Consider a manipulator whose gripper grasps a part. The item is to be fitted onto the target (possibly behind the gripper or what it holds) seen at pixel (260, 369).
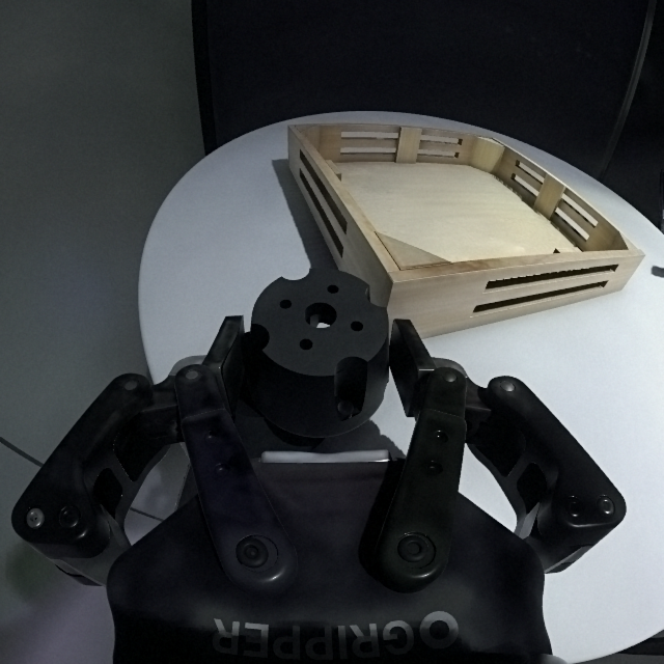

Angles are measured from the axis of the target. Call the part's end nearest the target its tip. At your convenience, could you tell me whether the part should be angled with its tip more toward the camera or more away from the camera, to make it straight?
Toward
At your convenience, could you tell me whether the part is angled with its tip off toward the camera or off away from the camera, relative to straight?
Away
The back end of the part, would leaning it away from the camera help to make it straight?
Yes
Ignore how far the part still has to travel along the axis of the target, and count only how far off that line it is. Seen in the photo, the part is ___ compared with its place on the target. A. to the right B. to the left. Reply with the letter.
A
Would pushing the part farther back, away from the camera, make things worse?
No
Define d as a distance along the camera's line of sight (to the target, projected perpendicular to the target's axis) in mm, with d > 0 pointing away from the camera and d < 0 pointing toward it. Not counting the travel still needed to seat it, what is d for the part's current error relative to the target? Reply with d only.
-4.7
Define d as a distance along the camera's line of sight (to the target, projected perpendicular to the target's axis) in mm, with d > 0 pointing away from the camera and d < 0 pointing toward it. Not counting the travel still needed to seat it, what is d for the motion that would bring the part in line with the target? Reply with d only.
4.7
